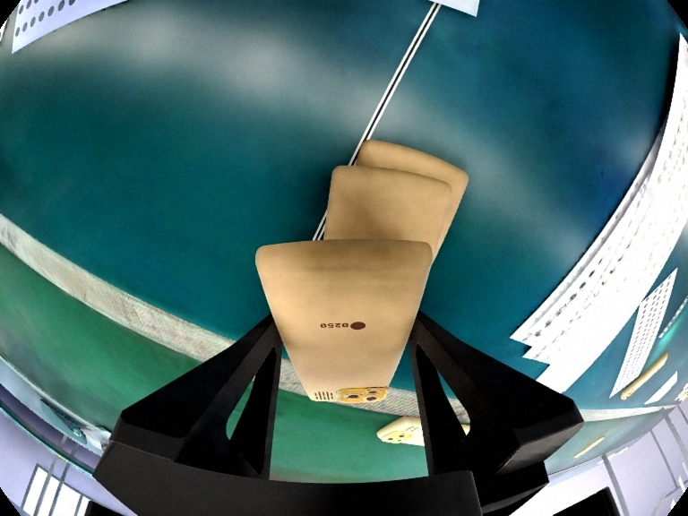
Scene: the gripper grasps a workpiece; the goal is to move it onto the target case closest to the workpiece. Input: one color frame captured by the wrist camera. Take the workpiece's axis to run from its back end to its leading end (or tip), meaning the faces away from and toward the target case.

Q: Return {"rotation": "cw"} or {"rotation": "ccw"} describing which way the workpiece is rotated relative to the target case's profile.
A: {"rotation": "ccw"}
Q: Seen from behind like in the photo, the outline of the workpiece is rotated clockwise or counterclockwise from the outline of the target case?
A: counterclockwise
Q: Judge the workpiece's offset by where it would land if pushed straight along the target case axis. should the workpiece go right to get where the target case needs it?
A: yes
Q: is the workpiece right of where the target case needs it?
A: no
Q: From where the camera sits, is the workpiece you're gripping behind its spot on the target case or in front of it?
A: Behind
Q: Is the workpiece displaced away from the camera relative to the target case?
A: Yes
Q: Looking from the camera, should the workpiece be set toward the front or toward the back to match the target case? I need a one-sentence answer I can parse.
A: It should be set toward the front.
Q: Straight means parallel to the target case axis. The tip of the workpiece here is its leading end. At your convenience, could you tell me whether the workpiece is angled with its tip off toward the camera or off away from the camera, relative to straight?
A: Toward
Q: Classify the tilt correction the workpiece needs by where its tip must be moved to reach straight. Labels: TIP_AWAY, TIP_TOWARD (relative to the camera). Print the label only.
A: TIP_AWAY
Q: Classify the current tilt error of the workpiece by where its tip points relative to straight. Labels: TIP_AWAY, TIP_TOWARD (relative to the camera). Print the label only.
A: TIP_TOWARD
